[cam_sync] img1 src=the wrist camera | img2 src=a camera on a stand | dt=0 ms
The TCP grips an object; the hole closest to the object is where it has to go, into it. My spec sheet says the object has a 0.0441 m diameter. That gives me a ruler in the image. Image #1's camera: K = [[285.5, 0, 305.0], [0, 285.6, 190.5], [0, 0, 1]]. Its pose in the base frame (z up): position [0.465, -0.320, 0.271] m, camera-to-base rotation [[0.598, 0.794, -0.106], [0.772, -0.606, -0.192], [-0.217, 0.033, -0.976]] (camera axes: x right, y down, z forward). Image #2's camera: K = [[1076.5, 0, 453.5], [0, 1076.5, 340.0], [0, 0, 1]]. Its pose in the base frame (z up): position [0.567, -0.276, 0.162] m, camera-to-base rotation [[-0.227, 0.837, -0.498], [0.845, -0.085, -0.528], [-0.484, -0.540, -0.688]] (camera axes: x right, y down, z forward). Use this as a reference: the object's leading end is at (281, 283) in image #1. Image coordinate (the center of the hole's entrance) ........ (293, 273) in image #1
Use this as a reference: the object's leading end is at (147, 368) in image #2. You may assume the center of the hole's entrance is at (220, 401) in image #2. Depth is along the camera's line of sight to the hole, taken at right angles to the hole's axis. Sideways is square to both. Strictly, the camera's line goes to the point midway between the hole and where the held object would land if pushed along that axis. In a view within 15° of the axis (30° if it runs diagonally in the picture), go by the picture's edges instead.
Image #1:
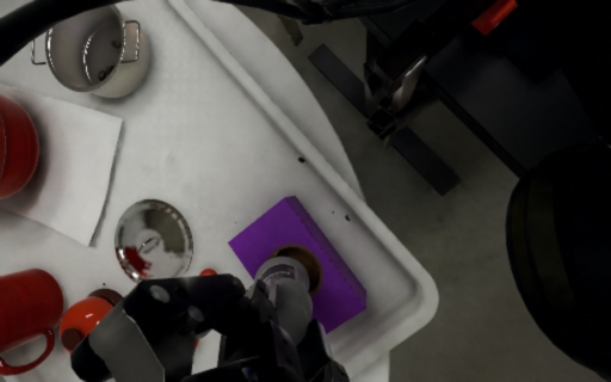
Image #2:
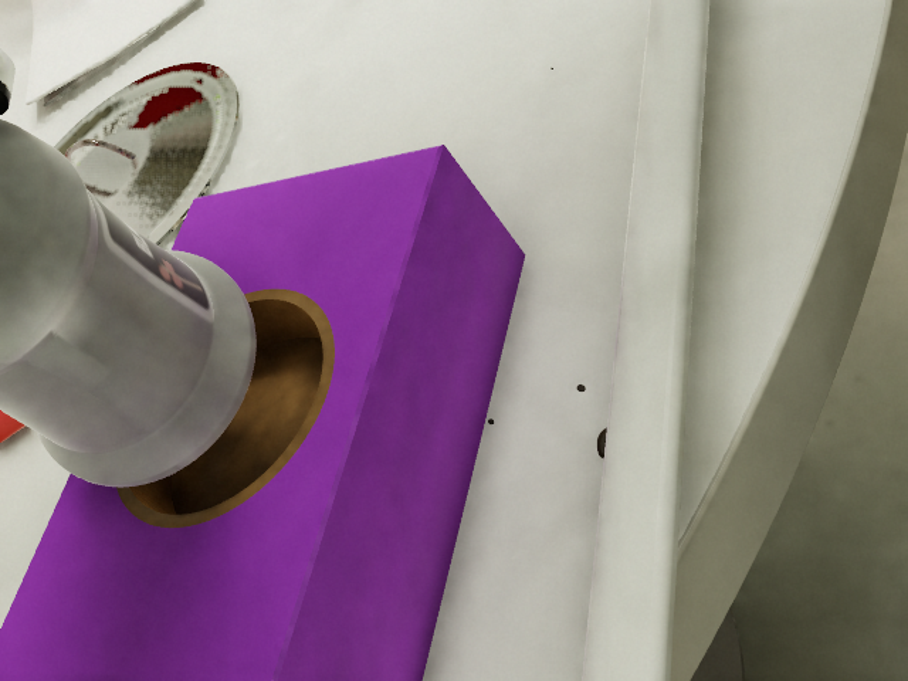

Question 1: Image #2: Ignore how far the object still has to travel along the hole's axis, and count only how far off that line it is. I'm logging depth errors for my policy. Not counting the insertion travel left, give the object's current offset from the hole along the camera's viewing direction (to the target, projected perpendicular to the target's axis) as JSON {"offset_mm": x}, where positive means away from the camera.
{"offset_mm": 7}
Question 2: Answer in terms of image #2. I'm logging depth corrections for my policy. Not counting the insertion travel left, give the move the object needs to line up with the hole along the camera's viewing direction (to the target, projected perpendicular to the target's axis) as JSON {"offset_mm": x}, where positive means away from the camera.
{"offset_mm": -7}
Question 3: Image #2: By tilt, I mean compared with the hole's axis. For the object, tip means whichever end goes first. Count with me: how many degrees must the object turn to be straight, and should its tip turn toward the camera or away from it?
17.5 degrees, toward the camera.
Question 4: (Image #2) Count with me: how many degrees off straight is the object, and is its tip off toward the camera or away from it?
17.5 degrees, away from the camera.
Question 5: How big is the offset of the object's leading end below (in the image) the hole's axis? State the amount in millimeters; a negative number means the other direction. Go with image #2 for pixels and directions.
3
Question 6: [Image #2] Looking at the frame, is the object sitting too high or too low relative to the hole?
Too low
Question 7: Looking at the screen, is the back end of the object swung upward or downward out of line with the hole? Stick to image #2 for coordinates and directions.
downward
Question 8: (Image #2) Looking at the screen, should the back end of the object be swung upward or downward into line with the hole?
upward
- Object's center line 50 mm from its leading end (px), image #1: (282, 311)
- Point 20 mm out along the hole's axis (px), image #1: (286, 281)
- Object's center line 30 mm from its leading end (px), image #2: (39, 300)
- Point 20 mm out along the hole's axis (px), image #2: (145, 342)
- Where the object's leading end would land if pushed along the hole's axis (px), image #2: (190, 401)
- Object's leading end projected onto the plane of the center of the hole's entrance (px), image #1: (285, 278)
